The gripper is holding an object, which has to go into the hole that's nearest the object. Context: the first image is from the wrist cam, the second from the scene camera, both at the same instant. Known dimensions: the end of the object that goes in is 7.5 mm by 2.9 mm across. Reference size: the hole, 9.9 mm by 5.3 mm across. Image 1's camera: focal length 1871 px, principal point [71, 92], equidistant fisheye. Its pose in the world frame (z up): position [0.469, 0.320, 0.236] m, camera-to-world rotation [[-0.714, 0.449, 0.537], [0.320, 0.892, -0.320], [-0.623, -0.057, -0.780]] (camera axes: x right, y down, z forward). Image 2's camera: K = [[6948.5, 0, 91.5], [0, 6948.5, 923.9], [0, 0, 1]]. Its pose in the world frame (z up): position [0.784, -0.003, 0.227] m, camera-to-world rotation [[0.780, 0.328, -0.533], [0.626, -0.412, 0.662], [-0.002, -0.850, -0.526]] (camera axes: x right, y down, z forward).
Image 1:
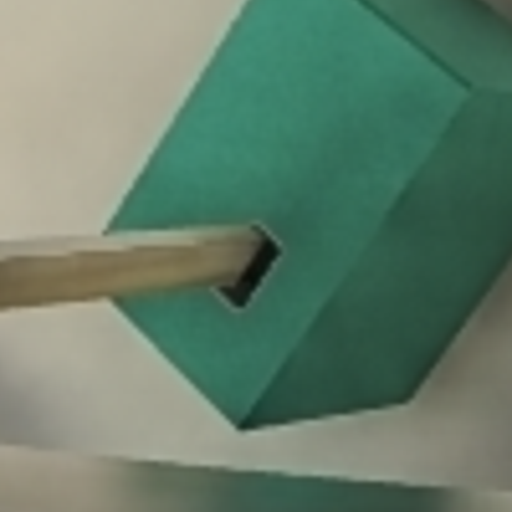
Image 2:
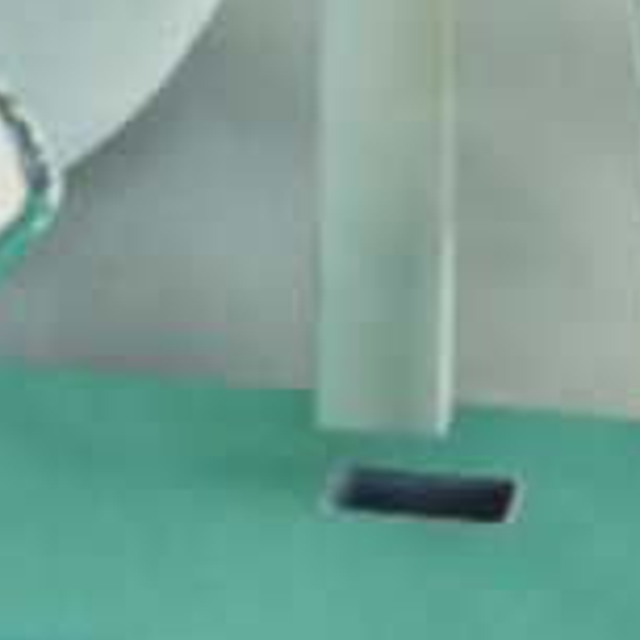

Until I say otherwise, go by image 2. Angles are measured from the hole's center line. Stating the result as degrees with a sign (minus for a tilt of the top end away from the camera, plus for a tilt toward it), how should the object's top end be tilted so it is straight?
+4°
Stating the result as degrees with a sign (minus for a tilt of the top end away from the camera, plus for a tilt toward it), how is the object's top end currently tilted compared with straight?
-4°
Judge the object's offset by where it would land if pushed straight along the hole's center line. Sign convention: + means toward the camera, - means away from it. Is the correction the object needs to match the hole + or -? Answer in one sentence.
The correction is +.
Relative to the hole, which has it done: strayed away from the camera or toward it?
away
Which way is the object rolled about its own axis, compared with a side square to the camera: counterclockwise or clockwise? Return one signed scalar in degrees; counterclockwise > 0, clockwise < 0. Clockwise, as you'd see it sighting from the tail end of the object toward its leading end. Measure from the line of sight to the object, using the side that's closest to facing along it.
-8
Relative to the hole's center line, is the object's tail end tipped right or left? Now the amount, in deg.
0°
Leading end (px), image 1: [241, 254]
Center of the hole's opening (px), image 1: [247, 267]
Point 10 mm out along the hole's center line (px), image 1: [200, 269]
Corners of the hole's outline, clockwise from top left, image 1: [253, 222], [282, 249], [240, 312], [212, 285]
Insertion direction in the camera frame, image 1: [0.62, 0.06, 0.78]
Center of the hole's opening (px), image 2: [422, 494]
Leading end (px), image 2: [381, 421]
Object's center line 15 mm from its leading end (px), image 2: [387, 167]
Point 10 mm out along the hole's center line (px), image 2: [426, 332]
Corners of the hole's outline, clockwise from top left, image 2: [342, 463], [517, 479], [504, 524], [326, 508]
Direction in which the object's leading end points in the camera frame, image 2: [0.00, 0.89, 0.46]
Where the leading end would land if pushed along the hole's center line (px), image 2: [379, 486]
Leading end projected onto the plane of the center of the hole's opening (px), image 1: [259, 253]
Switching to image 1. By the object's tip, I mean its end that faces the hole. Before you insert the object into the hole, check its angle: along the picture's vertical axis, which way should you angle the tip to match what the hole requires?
Down
